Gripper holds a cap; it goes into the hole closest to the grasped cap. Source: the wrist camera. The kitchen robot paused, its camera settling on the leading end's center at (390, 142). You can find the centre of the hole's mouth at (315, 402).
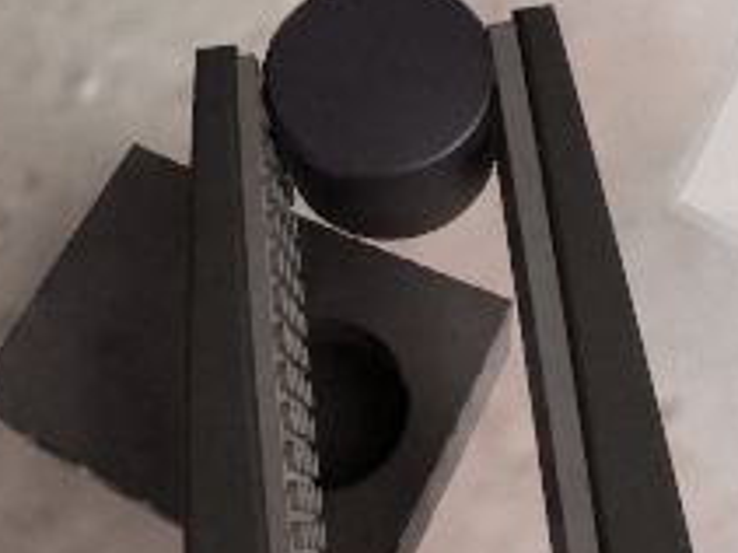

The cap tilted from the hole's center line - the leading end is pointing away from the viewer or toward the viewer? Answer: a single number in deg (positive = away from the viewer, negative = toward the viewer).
4
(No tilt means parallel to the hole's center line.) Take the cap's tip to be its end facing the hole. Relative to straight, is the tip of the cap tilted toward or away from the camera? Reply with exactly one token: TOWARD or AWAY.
AWAY
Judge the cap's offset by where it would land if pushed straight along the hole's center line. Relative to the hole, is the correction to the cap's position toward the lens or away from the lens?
Toward the lens
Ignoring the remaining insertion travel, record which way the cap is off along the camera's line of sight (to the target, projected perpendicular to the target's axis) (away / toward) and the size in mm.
Away, 18.2 mm
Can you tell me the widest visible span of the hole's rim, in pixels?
186
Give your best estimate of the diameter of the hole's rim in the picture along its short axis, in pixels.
174
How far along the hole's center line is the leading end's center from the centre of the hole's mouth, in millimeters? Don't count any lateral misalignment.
35.7 mm
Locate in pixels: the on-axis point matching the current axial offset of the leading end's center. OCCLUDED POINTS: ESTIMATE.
(273, 314)
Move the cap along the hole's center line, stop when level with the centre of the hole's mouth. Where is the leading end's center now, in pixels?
(407, 259)
